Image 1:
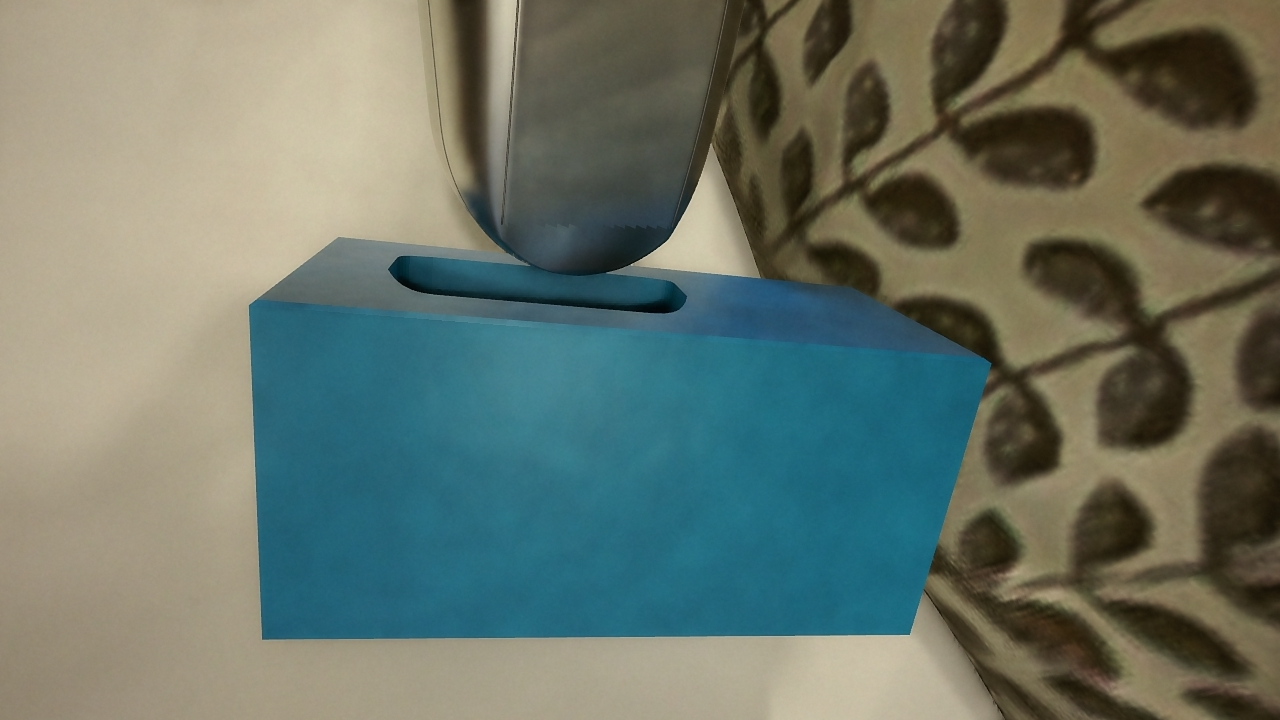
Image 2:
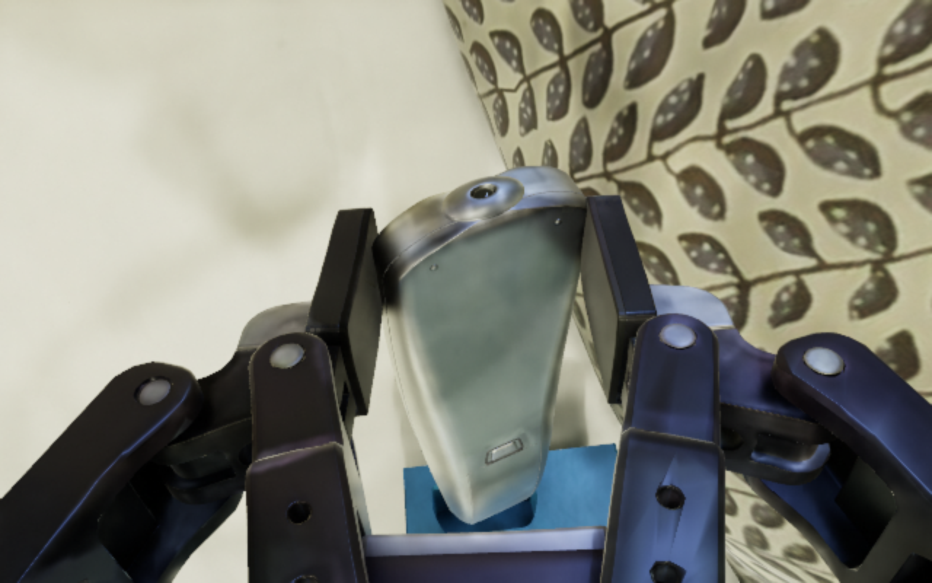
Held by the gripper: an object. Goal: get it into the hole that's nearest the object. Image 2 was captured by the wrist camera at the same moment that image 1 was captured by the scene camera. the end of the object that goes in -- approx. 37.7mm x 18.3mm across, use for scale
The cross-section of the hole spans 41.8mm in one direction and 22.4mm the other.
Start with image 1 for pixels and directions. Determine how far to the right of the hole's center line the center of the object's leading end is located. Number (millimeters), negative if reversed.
3.1
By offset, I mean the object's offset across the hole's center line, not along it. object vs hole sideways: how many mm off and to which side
3.1 mm, right
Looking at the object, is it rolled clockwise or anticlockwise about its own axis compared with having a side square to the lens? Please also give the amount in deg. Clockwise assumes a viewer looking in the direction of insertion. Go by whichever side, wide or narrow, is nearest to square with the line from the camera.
23° anticlockwise
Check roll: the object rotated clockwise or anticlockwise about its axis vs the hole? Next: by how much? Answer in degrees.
17° anticlockwise
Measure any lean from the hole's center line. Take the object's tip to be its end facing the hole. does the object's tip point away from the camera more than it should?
yes
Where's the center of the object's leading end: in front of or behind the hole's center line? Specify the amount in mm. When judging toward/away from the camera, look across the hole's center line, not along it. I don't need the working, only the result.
0.6 mm in front
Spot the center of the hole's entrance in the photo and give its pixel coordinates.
[543, 283]
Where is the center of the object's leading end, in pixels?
[568, 265]
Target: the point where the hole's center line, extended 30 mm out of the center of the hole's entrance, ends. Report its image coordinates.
[564, 53]
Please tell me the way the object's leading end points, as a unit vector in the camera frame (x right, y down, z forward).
[-0.13, 0.91, 0.40]
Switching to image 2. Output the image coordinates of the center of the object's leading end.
[493, 501]
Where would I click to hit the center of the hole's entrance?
[485, 503]
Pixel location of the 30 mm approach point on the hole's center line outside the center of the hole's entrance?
[484, 468]
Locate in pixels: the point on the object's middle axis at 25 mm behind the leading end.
[492, 478]
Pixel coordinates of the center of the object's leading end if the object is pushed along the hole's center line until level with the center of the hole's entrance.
[493, 504]
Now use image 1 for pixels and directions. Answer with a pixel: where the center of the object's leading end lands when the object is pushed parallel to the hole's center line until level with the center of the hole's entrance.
[565, 287]
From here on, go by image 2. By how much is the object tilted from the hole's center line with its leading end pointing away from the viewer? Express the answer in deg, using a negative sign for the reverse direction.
6
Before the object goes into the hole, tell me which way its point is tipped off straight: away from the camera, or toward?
Away
